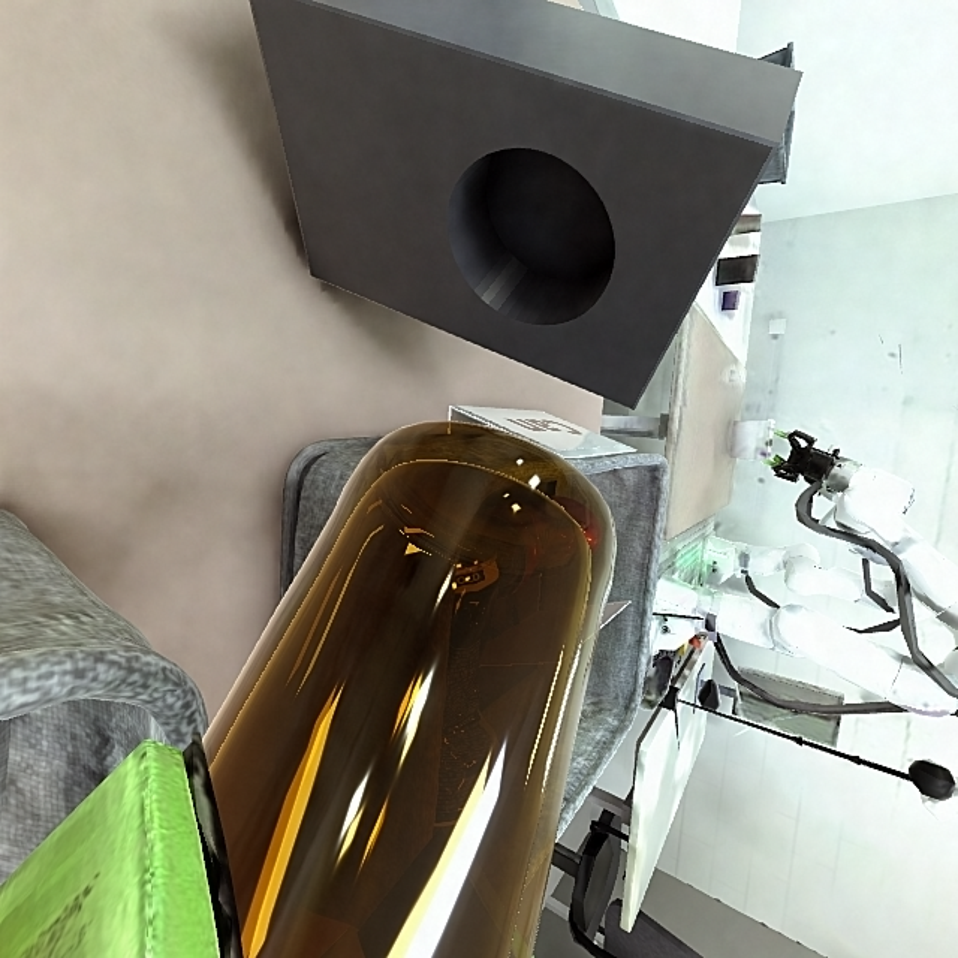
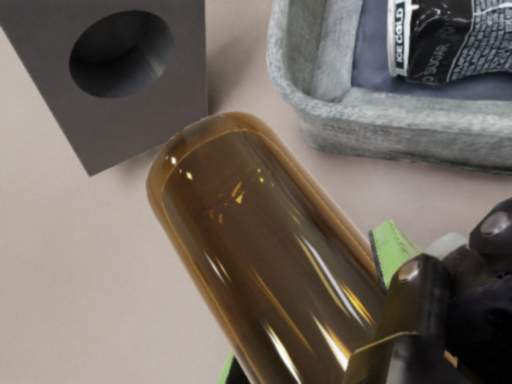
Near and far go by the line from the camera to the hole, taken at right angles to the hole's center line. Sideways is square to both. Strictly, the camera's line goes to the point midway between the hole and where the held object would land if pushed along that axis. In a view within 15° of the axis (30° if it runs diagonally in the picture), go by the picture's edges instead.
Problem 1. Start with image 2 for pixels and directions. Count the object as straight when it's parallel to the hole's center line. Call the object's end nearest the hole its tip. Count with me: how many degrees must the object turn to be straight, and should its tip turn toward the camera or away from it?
6.8 degrees, toward the camera.
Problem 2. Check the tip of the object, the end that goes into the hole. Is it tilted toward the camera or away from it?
Away from it
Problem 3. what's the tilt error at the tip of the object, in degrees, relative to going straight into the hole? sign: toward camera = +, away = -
-6.8°
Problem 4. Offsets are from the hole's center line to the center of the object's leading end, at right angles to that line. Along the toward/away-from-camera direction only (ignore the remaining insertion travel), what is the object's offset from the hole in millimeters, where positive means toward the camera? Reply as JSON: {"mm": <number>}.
{"mm": 27.9}
